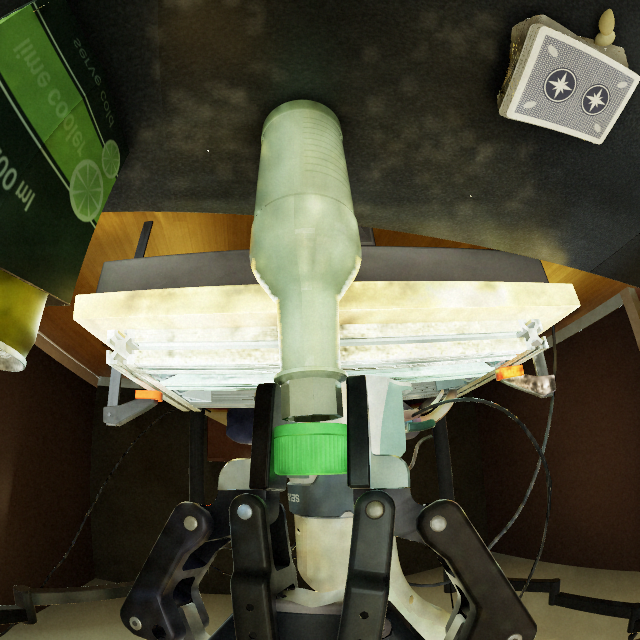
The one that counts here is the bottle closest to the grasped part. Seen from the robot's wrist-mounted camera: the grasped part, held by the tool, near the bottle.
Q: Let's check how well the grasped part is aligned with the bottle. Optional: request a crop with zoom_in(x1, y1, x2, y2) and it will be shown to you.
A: zoom_in(250, 390, 380, 520)
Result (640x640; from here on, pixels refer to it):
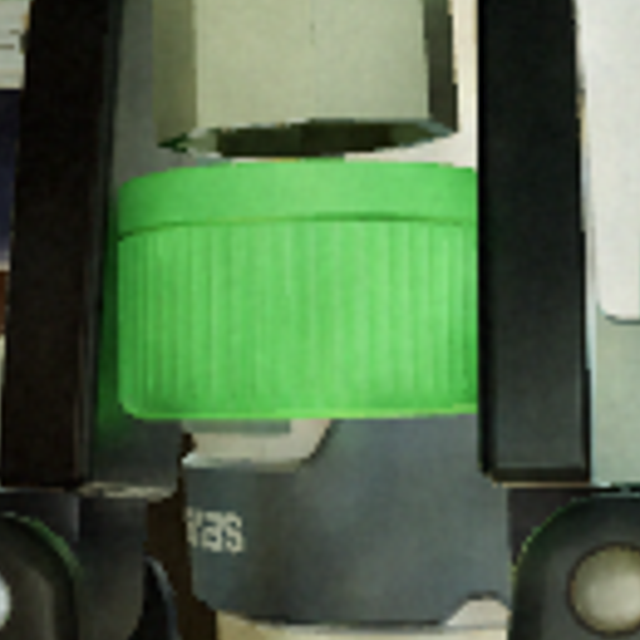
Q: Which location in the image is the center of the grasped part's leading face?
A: [311, 188]
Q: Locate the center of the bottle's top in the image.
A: [309, 140]
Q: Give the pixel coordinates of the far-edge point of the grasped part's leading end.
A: [312, 212]
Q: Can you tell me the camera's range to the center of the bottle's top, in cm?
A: 11.6 cm
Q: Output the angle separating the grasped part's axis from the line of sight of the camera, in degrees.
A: 82 degrees
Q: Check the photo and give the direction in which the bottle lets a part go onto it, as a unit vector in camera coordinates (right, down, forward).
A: [-0.05, -0.91, 0.42]
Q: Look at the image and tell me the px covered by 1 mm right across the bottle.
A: 14.4
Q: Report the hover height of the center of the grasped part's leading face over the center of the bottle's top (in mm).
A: 3.6 mm
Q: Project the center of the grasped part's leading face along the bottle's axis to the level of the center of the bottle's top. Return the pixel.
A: [308, 136]
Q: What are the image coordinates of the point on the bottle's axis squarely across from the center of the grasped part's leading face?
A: [312, 191]
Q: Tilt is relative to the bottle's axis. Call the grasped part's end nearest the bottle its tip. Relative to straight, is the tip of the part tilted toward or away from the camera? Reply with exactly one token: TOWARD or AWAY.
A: AWAY
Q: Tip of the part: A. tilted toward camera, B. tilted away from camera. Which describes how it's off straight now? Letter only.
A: B
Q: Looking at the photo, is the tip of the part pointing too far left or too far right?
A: It's pointing too far right.
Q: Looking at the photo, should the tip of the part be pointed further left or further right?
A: It should be pointed further left.
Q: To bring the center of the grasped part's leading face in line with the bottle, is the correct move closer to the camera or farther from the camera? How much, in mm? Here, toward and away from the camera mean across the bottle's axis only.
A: Hard to tell from this view: probably between 4.0 mm closer and 7.0 mm farther. I'd look again from closer, or from another side.
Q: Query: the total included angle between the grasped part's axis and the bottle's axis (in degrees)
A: 3 degrees
